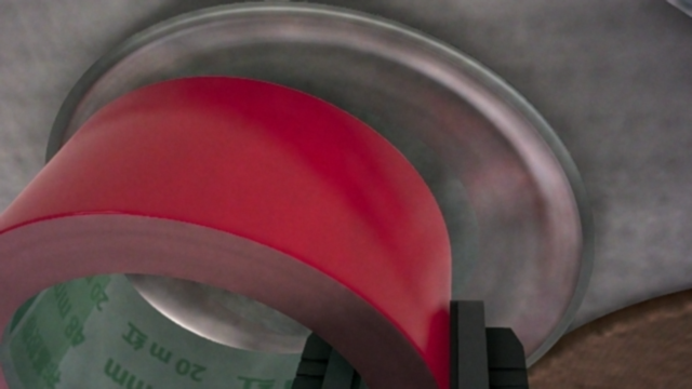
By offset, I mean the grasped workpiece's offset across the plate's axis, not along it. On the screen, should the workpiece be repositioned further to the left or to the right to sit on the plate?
It should be repositioned further to the right.
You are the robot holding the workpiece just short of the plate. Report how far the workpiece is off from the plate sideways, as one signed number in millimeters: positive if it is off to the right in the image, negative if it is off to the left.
-15.0 mm
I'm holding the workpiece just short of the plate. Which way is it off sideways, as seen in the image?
Left.
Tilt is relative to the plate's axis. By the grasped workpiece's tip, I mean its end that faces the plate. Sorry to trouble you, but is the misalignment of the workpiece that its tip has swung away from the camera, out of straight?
Yes
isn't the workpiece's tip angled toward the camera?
no
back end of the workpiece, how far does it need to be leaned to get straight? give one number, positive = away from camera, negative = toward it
+2°
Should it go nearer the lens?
No
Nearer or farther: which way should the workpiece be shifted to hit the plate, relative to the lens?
Farther
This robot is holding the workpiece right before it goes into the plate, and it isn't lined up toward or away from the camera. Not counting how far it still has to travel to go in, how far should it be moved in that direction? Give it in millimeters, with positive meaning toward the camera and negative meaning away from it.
-0.9 mm
